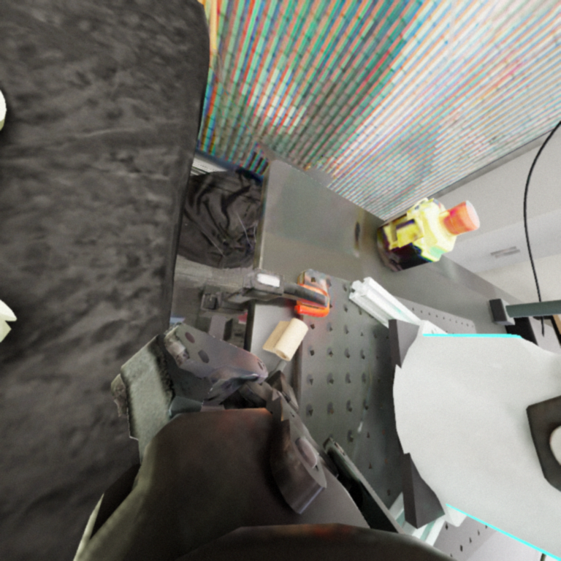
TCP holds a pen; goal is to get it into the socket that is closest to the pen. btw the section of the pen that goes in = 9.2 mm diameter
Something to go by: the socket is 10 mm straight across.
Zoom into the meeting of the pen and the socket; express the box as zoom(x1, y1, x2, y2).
zoom(240, 310, 340, 410)
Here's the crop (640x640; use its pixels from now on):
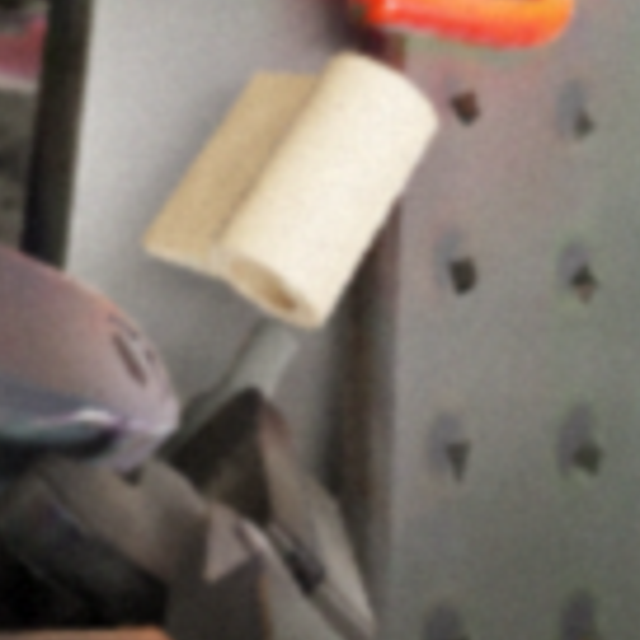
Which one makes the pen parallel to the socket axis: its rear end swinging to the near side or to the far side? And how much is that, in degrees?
Far side, 6°
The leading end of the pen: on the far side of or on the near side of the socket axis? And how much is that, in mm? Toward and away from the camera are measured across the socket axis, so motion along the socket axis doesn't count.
Near side, 1.8 mm
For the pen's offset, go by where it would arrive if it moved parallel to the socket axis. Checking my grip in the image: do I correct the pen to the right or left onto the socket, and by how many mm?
Left, 4.4 mm
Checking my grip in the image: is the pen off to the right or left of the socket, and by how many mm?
Right, 4.4 mm
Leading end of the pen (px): (276, 332)
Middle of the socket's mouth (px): (263, 286)
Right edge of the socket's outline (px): (295, 309)
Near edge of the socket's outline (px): (268, 277)
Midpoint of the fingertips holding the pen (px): (236, 498)
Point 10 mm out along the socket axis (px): (221, 354)
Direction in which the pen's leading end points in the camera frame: [0.50, -0.61, 0.61]
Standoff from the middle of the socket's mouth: 4.3 mm
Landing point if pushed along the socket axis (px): (293, 303)
